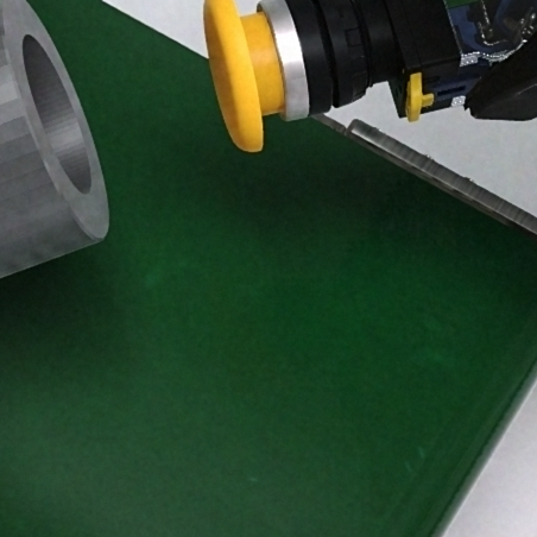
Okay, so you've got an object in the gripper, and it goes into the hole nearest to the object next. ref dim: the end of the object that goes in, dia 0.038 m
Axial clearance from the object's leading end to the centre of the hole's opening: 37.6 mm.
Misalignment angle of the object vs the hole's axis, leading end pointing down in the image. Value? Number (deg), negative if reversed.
-7
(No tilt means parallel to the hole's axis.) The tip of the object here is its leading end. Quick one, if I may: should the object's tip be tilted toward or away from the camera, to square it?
Away
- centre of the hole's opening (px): (57,114)
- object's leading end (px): (217,74)
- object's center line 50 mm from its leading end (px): (430,24)
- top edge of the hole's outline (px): (27,34)
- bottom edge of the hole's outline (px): (87,194)
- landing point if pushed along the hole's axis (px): (65,131)
